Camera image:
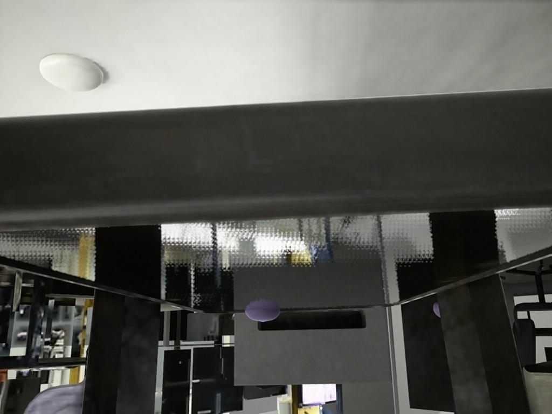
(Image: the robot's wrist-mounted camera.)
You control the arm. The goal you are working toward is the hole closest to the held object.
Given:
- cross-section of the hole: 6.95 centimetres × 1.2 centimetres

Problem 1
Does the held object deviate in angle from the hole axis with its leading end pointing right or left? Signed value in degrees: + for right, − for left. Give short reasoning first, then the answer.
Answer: Leading end at (296, 297)
50 mm back along its center line: (295, 280)
If it were straight, that would be at (292, 281)
The difference has a component of 3.0 px right
At about 3.99 px/mm, that's 3.0 / 3.99 = 0.8 mm
Its tail end leans asin(0.8 / 50) = 1° that way, so its leading end points left
=> -1
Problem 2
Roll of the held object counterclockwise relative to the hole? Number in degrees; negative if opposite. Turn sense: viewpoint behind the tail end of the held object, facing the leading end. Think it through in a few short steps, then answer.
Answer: Across its leading end, its midline runs from (216, 300) to (378, 294)
Matched to the hole, that would run from (216, 299) to (378, 294)
So it's rolled about 1° counterclockwise
=> +1
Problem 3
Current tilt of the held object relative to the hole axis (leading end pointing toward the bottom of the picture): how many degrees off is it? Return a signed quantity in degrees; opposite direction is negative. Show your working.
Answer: Leading end at (296, 297)
50 mm back along its center line: (295, 280)
If it were straight, that would be at (292, 281)
The difference has a component of 0.2 px toward the top of the picture
At about 4.02 px/mm, that's 0.2 / 4.02 = 0.0 mm
Its tail end leans asin(0.0 / 50) = 0° that way
=> 0
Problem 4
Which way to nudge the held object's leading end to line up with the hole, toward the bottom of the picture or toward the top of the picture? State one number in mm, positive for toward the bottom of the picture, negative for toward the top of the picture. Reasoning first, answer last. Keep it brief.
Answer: Leading end at (296, 297), hole at (311, 319)
Gap along the axis ≈ 143.5 mm
Pushed straight in, it lands at (302, 314)
Its miss has a component of 5.1 px toward the top of the picture
Scale that way ≈ 1.59 px/mm
Offset = 5.1 / 1.59 = 3.2 mm
=> +3.2
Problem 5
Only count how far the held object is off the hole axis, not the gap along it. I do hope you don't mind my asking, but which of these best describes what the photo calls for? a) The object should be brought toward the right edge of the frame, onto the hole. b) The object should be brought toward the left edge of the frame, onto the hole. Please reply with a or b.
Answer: a
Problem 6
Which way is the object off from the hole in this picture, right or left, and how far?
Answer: Left, 5.9 mm
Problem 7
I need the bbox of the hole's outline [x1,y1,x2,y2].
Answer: [257, 308, 366, 330]
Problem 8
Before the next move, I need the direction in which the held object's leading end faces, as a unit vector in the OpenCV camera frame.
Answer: [0.05, 0.27, 0.96]
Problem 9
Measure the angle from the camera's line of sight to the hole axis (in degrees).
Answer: 2°
